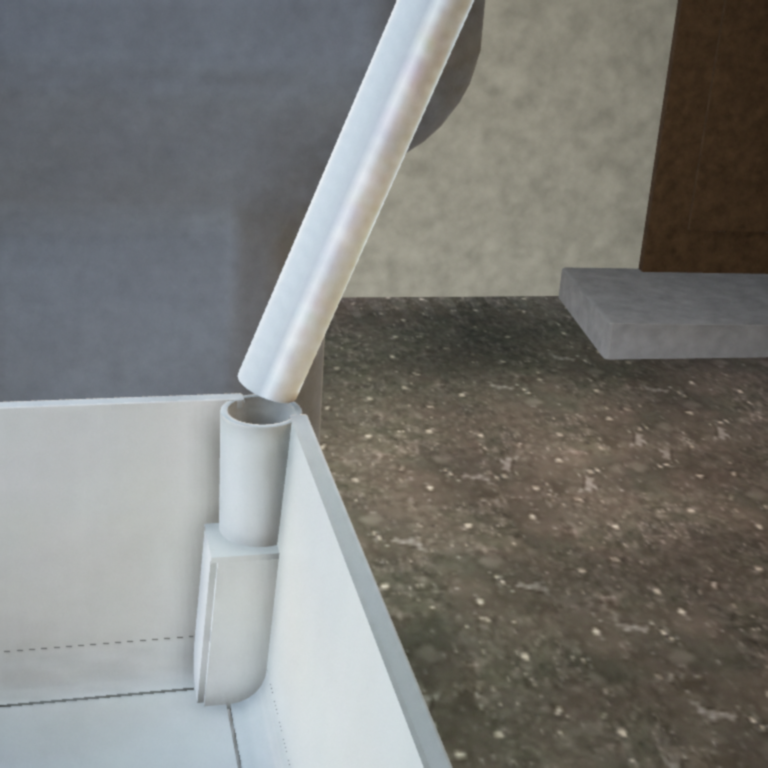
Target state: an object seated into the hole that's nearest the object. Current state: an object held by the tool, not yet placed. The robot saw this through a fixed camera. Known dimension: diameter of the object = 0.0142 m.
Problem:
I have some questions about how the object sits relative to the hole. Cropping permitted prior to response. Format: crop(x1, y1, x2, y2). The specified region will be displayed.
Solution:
crop(60, 210, 420, 570)
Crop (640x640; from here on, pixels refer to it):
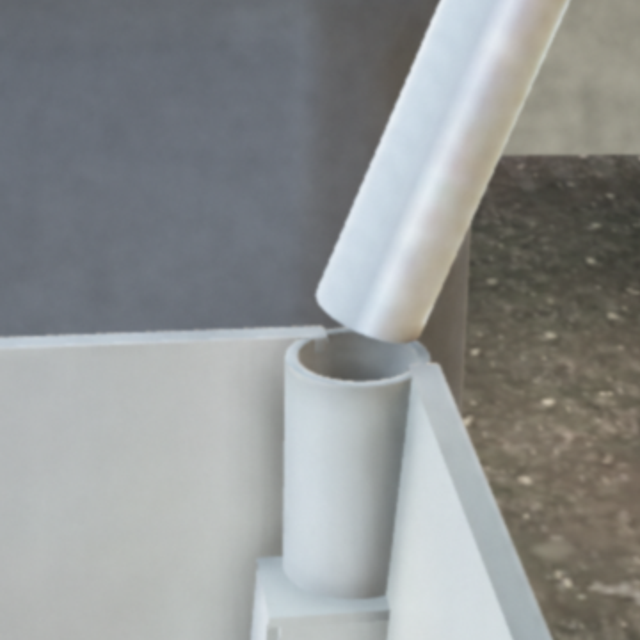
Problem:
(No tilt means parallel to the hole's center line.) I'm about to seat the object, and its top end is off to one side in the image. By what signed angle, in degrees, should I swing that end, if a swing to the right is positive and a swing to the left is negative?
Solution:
-20°
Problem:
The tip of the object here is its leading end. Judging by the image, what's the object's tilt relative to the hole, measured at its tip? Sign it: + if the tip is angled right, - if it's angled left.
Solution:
-20°
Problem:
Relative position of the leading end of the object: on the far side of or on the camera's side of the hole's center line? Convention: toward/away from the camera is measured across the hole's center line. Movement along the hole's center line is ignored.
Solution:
far side
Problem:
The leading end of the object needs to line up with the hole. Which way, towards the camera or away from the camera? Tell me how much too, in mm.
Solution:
towards, 4.0 mm
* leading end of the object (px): (367, 315)
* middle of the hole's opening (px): (358, 355)
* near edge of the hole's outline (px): (357, 380)
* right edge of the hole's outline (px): (418, 356)
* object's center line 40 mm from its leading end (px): (490, 33)
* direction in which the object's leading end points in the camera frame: [-0.40, 0.86, 0.32]
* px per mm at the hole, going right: 8.0
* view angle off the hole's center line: 66°
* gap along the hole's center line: 3.8 mm
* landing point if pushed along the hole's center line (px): (366, 342)
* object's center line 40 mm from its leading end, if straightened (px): (375, 9)
